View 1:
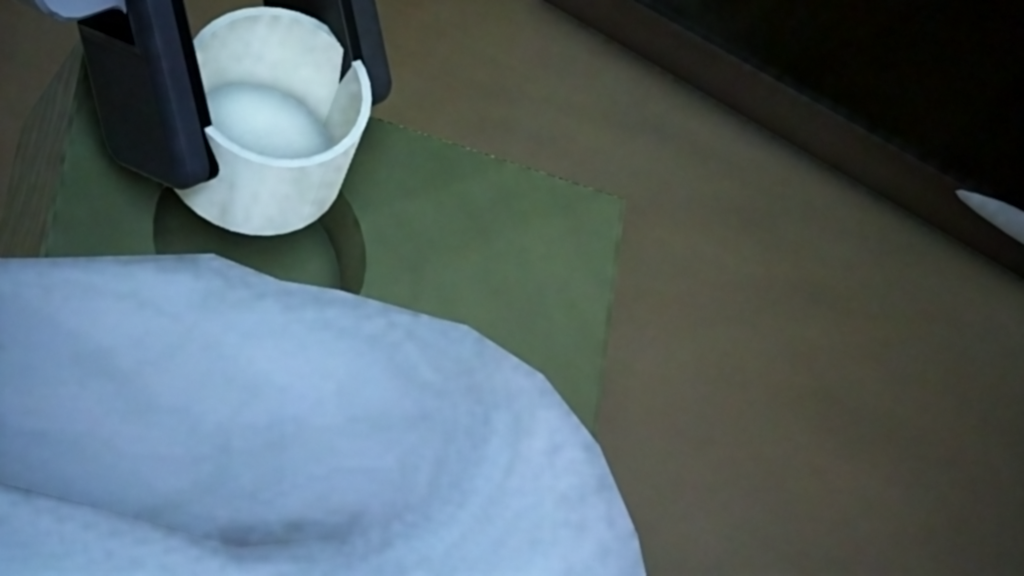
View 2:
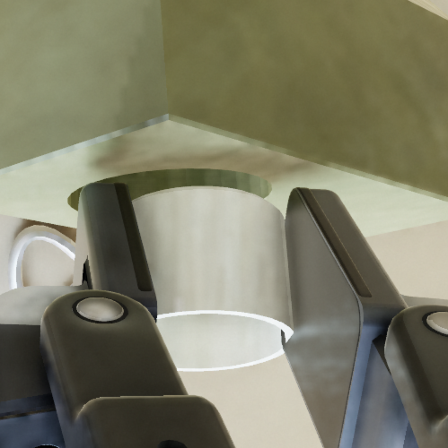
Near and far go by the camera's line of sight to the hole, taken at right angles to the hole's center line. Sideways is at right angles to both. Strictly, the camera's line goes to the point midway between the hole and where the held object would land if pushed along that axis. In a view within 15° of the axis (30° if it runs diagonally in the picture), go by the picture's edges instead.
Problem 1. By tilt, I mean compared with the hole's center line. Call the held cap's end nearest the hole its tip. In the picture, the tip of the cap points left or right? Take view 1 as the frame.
right

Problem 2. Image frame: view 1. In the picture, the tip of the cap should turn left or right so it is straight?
left

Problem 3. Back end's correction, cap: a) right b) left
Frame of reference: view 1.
a

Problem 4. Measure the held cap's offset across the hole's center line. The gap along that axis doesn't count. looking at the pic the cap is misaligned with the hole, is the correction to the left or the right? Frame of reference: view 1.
to the right

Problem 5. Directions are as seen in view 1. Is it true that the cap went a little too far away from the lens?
Yes
